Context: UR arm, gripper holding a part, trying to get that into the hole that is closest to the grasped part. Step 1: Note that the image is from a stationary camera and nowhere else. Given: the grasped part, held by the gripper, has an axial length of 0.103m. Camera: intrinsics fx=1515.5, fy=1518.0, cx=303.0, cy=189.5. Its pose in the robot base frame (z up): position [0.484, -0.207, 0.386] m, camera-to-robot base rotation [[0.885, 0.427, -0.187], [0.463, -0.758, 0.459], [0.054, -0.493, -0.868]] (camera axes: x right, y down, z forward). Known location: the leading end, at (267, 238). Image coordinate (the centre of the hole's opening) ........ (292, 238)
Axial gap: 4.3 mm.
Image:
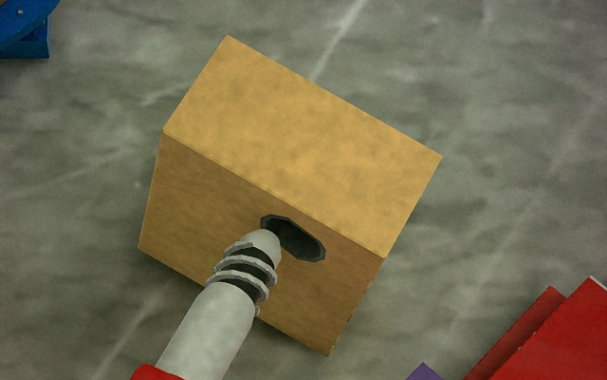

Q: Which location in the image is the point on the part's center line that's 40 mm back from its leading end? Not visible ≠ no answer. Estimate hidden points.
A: (195, 360)
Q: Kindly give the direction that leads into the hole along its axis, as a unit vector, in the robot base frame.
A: [0.00, 1.00, 0.00]
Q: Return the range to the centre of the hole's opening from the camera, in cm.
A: 37.1 cm
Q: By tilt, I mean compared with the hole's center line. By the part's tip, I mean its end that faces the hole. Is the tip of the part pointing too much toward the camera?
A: No
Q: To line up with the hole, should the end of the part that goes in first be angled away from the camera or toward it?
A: toward
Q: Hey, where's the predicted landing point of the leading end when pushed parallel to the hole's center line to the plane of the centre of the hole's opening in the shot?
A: (275, 224)
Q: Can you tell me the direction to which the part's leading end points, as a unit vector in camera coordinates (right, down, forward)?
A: [0.39, -0.67, 0.63]
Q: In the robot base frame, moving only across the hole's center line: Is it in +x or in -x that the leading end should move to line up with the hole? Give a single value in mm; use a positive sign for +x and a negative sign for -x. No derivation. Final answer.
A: +5
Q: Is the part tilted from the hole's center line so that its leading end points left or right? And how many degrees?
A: Left, 1°
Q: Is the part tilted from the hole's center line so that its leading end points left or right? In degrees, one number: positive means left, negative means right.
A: +1
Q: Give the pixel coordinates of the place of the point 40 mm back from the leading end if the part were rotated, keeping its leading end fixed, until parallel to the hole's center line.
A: (184, 372)
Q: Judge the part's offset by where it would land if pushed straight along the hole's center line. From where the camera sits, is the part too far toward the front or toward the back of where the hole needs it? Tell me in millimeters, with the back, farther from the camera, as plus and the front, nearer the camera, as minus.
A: -2 mm
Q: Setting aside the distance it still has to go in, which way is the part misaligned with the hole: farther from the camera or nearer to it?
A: Nearer
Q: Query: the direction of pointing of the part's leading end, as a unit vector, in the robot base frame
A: [-0.06, 0.98, -0.20]
